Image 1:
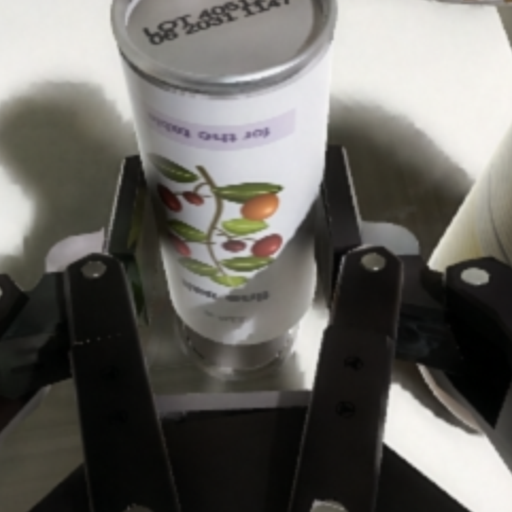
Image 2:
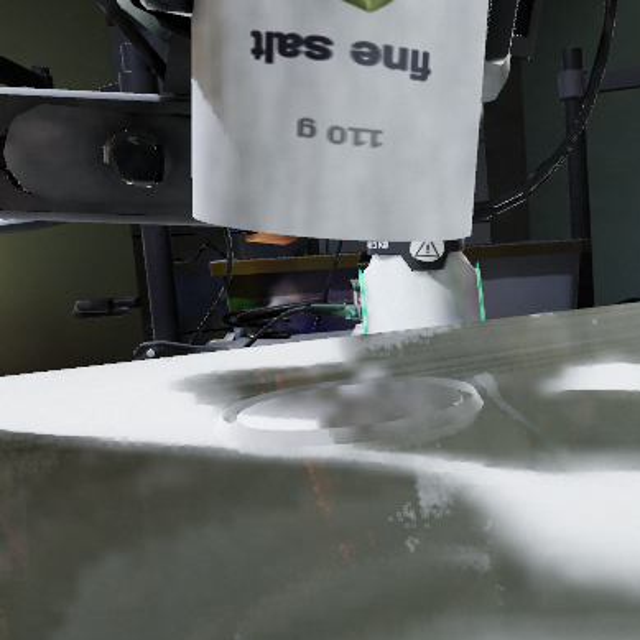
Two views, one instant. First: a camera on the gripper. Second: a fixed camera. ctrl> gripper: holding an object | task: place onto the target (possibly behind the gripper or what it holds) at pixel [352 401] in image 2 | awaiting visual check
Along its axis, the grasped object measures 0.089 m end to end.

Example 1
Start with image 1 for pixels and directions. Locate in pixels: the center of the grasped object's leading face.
(242, 281)
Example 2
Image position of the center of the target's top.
(238, 317)
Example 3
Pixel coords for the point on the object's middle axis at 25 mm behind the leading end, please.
(238, 225)
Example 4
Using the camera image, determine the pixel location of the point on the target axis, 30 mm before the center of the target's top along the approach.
(243, 275)
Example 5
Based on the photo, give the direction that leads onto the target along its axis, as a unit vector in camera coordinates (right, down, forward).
[-0.09, 0.40, 0.91]
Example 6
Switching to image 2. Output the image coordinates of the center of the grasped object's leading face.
(337, 222)
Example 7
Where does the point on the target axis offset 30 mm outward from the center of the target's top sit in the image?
(335, 205)
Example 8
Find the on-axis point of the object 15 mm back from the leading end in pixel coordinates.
(341, 120)
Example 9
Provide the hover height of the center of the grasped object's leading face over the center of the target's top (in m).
0.027
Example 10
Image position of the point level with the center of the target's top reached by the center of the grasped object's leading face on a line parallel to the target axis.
(352, 400)
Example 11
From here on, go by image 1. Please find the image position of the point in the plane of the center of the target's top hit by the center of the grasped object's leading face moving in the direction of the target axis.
(237, 318)
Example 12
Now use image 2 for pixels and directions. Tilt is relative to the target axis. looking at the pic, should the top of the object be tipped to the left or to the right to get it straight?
left
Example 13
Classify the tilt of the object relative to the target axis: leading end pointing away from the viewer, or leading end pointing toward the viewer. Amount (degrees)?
8 degrees away
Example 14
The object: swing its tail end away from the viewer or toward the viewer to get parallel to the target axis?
Away
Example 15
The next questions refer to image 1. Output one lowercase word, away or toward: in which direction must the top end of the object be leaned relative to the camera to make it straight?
toward
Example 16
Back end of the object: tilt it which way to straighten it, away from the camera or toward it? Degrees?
Toward the camera, 8°
